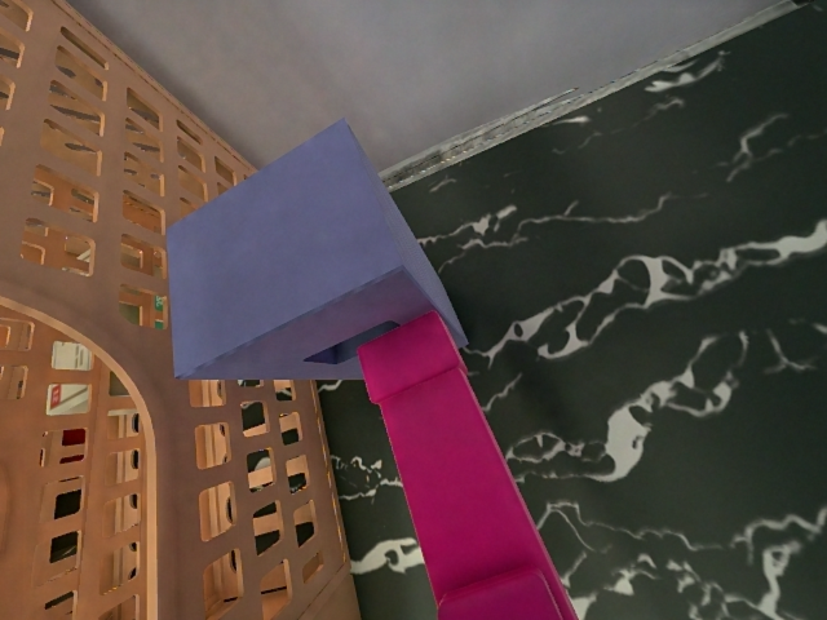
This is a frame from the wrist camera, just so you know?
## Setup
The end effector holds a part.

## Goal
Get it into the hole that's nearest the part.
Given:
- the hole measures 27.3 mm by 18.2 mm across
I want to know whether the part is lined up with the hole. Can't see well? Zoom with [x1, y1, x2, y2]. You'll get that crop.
[220, 160, 680, 620]
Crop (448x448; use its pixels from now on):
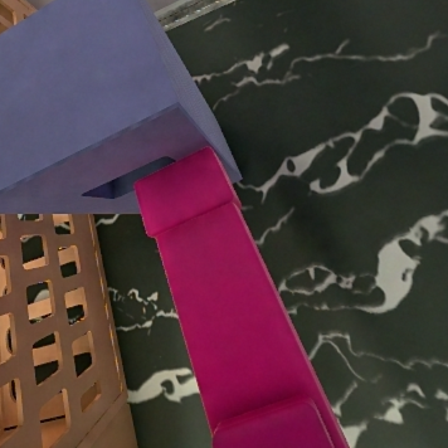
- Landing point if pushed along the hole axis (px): (176, 164)
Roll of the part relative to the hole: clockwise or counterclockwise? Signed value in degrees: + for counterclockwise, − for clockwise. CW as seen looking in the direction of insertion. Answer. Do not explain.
-1.3
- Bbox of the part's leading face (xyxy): [130, 142, 221, 194]
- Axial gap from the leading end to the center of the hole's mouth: 2.1 mm
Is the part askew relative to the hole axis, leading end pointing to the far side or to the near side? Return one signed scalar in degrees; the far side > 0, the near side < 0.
9.4
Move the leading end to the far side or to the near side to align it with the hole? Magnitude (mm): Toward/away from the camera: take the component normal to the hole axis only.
2.0 mm to the far side
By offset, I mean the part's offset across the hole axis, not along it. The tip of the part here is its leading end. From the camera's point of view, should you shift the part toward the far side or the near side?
The far side
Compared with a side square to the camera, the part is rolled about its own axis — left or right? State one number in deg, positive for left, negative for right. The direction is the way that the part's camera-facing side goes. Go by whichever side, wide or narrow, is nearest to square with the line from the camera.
13.2
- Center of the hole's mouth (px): (136, 180)
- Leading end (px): (178, 171)
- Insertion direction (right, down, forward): [-0.34, -0.88, 0.33]
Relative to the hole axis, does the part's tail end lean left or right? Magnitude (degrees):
0.4 degrees left
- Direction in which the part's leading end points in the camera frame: [-0.33, -0.81, 0.48]
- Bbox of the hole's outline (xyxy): [78, 155, 187, 199]
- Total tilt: 9.4 degrees
